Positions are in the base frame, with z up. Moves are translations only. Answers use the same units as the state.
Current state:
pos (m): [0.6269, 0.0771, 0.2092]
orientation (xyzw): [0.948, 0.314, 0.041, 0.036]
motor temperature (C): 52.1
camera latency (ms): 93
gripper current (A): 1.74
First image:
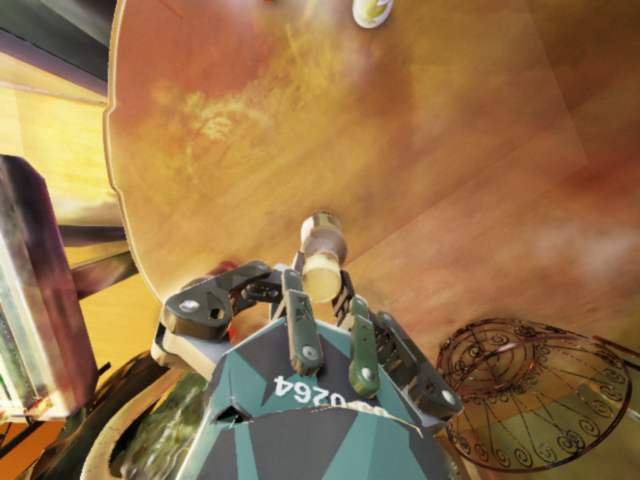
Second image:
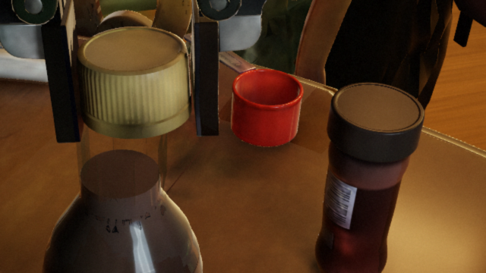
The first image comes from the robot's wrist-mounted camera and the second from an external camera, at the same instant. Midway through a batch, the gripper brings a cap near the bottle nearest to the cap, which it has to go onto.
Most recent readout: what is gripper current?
1.74 A

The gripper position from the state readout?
[0.6269, 0.0771, 0.2092]
